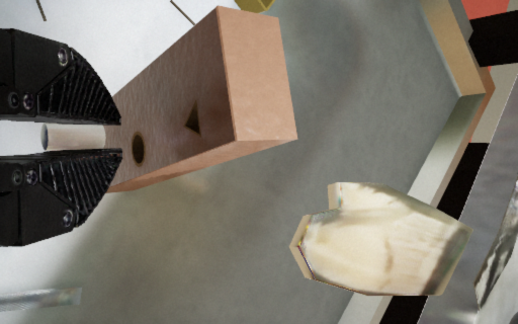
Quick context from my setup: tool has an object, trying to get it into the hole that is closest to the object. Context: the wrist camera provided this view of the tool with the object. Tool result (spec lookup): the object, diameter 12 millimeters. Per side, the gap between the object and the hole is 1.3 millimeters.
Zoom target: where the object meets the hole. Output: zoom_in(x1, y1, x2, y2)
zoom_in(0, 70, 180, 250)
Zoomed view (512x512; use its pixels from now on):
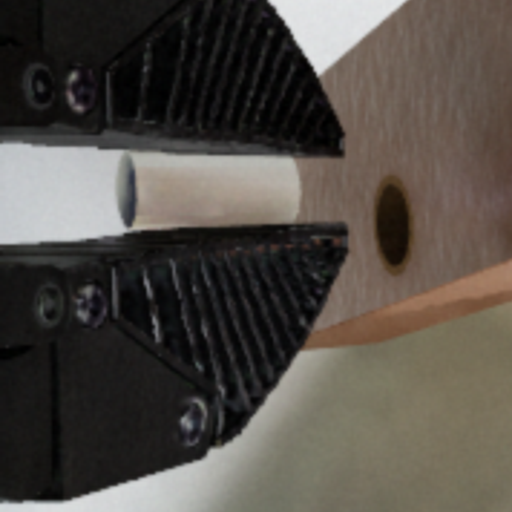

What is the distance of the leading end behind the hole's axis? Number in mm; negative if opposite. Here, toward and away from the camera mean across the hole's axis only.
-2

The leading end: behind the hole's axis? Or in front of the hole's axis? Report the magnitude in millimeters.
In front, 2 mm

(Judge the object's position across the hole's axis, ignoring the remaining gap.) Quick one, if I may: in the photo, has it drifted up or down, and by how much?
Up, 7 mm

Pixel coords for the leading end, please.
(290, 189)

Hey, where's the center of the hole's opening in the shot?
(392, 225)

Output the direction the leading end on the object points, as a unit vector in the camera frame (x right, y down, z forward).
[0.77, -0.04, 0.64]

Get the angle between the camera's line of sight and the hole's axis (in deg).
67 degrees

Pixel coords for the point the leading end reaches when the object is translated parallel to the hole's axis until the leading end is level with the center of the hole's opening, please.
(395, 187)

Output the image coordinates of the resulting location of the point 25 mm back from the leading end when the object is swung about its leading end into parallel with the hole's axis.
(124, 192)
